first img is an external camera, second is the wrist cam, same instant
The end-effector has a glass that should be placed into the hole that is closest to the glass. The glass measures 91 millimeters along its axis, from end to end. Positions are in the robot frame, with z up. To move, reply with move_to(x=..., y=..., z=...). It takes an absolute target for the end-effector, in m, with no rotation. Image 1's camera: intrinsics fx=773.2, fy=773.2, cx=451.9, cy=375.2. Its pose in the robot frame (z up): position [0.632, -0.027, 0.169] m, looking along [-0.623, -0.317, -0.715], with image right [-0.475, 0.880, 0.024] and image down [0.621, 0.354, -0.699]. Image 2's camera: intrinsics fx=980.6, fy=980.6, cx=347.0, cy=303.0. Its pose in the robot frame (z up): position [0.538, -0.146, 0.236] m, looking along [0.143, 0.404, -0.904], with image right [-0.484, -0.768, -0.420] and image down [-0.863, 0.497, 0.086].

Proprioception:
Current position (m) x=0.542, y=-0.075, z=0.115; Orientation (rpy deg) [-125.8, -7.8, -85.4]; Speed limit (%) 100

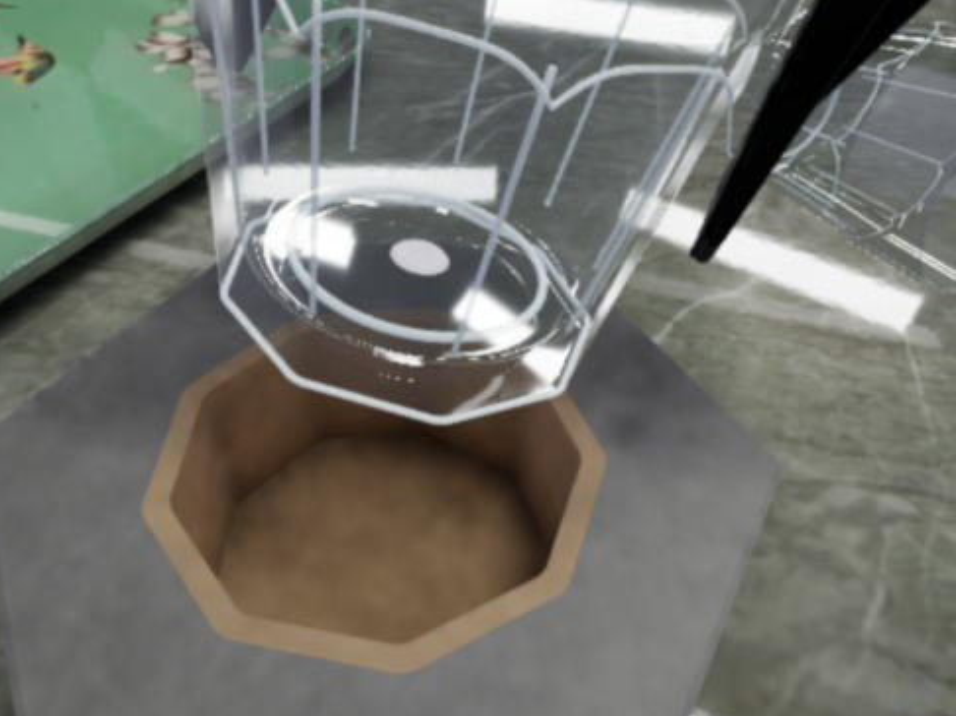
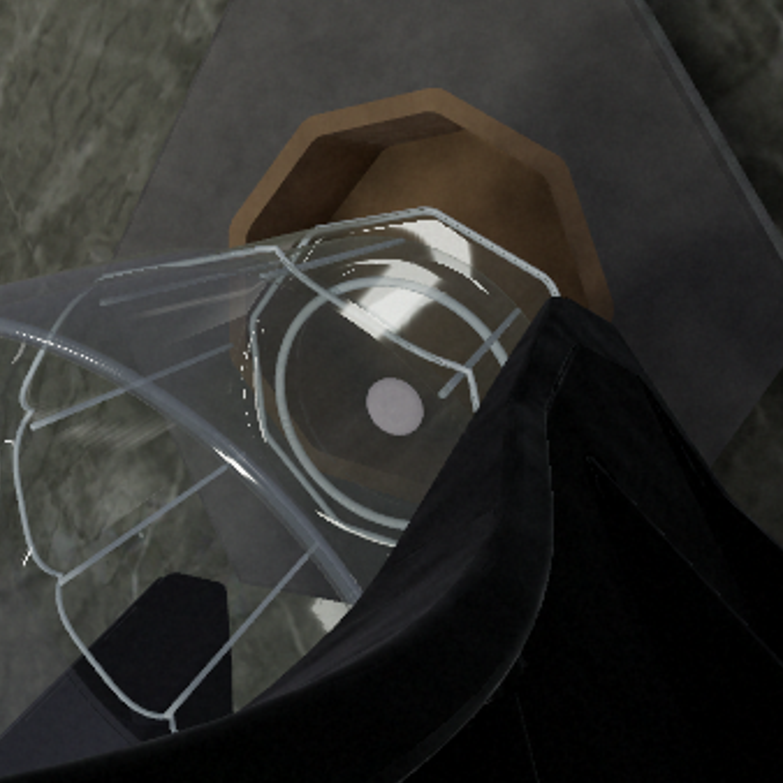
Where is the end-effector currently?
x=0.542, y=-0.075, z=0.115
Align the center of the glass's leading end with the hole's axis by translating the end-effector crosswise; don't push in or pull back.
move_to(x=0.559, y=-0.072, z=0.115)
